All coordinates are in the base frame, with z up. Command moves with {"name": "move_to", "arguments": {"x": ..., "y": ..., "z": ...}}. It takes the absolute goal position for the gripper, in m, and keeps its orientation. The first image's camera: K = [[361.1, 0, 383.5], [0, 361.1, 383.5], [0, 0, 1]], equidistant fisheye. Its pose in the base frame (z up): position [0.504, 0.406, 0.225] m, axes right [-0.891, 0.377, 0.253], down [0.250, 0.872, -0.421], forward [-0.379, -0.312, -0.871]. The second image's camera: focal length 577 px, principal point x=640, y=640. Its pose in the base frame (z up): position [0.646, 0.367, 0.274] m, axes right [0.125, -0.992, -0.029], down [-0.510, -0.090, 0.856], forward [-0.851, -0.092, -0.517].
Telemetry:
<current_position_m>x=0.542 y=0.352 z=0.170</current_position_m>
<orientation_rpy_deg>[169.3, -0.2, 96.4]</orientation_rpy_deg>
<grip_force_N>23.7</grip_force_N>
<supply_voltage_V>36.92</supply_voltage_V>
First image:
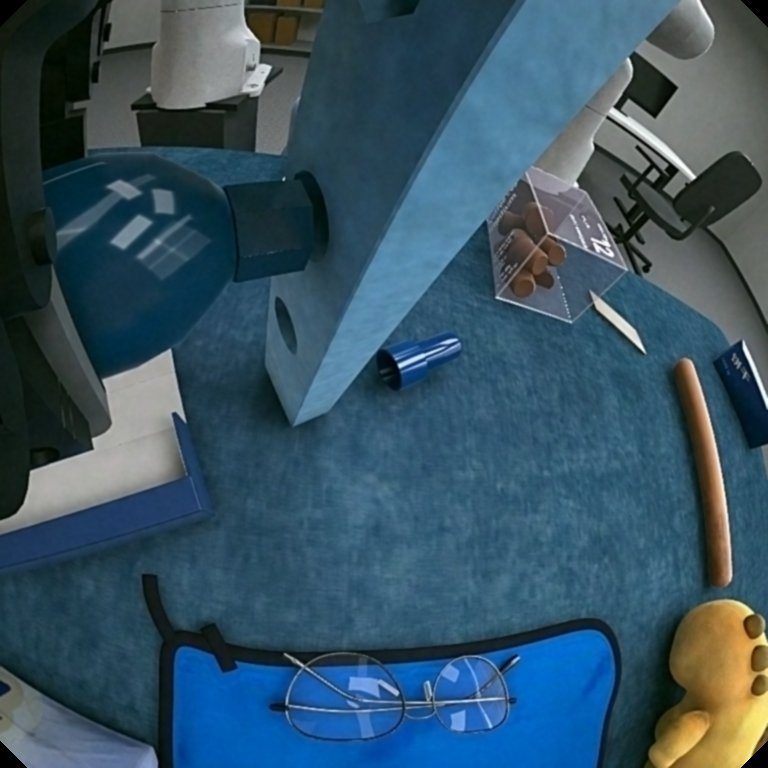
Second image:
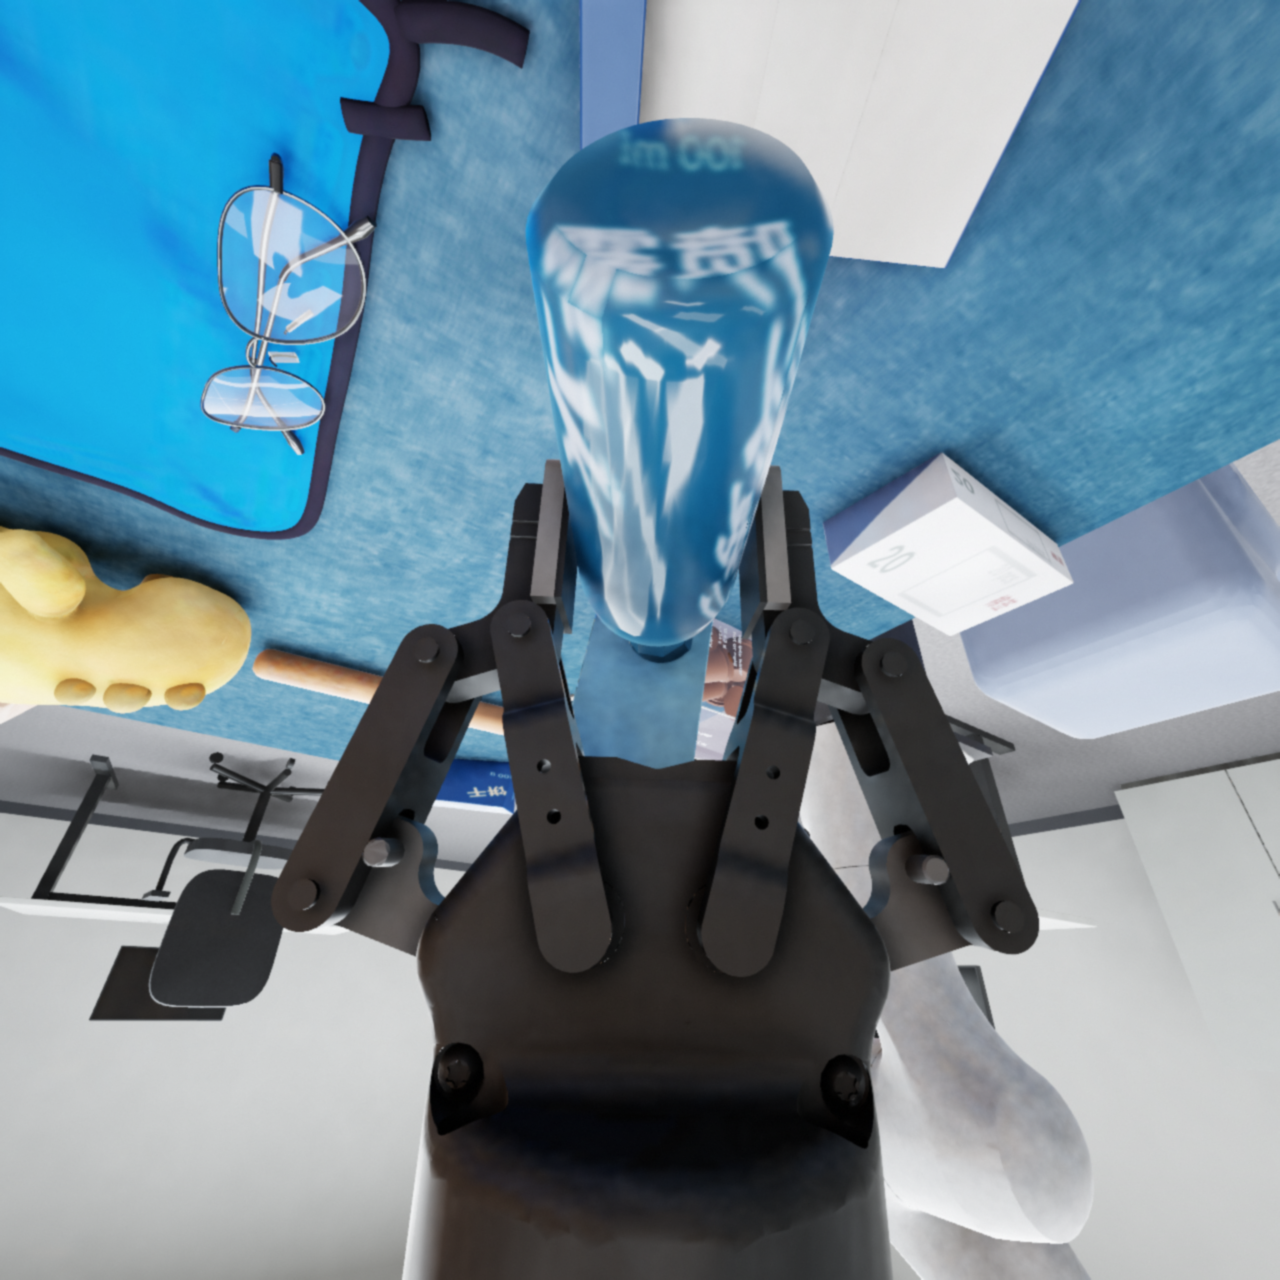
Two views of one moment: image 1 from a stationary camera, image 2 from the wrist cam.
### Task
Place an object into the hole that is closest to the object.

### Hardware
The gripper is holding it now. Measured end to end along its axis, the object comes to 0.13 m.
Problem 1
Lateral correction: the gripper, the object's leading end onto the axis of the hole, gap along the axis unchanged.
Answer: {"name": "move_to", "arguments": {"x": 0.542, "y": 0.350, "z": 0.170}}

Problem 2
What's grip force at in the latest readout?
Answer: 23.7 N

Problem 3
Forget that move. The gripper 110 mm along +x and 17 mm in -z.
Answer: {"name": "move_to", "arguments": {"x": 0.652, "y": 0.352, "z": 0.153}}
